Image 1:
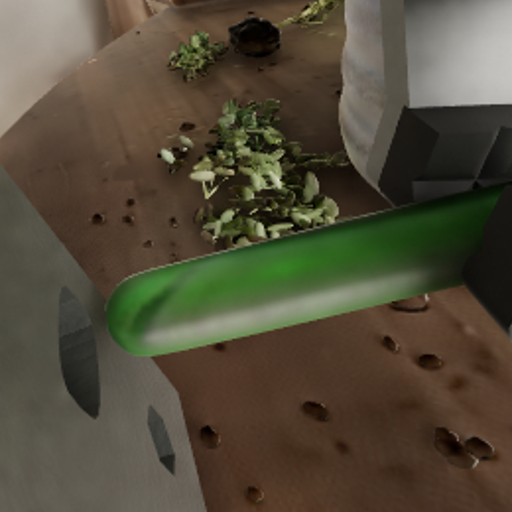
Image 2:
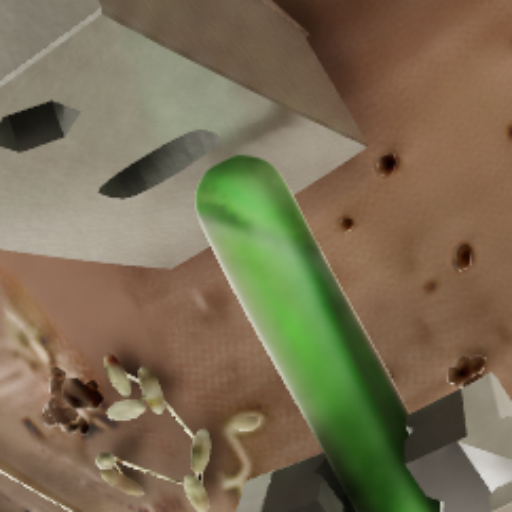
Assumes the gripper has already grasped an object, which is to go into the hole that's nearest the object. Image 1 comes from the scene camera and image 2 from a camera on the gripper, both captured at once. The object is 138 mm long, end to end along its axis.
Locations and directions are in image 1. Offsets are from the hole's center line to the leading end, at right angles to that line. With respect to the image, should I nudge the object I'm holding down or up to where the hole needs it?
down
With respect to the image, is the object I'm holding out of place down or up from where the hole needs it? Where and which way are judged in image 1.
up
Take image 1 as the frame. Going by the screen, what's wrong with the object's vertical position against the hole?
It's high
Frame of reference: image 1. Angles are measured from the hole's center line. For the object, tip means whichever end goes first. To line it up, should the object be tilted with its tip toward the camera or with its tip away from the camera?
Tilt it 3° with its tip away from the camera.
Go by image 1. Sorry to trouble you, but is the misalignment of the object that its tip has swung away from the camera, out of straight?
No
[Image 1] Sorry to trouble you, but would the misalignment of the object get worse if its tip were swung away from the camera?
No
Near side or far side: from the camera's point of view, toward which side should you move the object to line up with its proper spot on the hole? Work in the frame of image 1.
Near side
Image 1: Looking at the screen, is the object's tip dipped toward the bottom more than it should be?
No
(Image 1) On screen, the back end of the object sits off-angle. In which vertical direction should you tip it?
Up
